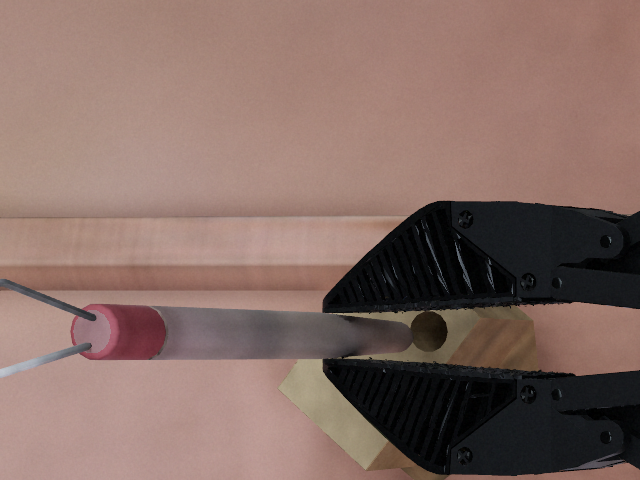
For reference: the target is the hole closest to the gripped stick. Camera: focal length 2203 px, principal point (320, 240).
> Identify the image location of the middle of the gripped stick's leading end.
(403, 337)
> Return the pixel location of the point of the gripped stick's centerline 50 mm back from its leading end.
(328, 335)
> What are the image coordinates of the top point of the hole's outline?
(429, 310)
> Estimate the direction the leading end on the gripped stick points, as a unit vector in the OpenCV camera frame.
[0.43, 0.05, 0.90]
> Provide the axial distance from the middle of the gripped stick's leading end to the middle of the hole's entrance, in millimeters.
13.7 mm
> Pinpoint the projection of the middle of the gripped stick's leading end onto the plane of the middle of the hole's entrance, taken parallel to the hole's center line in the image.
(422, 337)
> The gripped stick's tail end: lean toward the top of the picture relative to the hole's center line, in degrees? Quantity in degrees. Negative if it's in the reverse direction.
0
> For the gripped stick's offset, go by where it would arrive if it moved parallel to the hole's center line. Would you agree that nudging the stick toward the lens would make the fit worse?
No
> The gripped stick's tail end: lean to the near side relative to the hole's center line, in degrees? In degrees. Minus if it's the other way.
0
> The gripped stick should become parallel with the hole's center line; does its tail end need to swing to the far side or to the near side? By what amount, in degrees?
0 degrees
